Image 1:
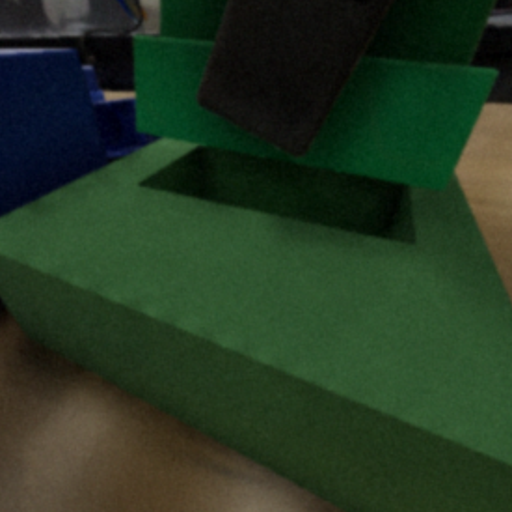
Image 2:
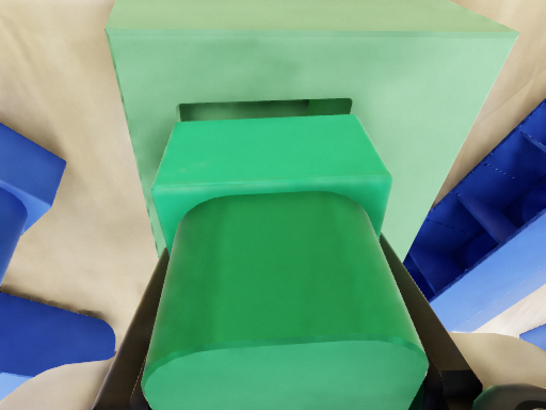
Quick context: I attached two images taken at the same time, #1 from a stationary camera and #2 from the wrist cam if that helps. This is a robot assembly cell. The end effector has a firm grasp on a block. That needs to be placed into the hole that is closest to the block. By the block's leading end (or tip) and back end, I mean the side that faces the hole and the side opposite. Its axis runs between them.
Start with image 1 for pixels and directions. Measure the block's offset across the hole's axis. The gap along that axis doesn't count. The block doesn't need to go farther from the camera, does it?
Yes, it does.
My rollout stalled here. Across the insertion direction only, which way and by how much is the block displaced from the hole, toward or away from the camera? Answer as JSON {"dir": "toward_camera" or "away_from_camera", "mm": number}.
{"dir": "toward_camera", "mm": 0.9}
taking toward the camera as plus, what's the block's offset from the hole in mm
+0.9 mm
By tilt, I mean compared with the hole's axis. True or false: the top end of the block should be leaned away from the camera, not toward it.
False
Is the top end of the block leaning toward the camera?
No
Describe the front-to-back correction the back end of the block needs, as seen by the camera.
Leaning toward the camera
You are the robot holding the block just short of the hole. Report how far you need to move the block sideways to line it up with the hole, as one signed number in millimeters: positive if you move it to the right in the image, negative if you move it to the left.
-1.8 mm
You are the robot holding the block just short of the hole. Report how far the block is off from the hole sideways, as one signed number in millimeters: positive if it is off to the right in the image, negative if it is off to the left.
+1.8 mm
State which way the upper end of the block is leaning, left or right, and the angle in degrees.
Right, 6.4 degrees
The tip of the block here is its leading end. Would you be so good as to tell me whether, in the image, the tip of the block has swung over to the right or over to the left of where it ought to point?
It has swung 6.4° over to the left.
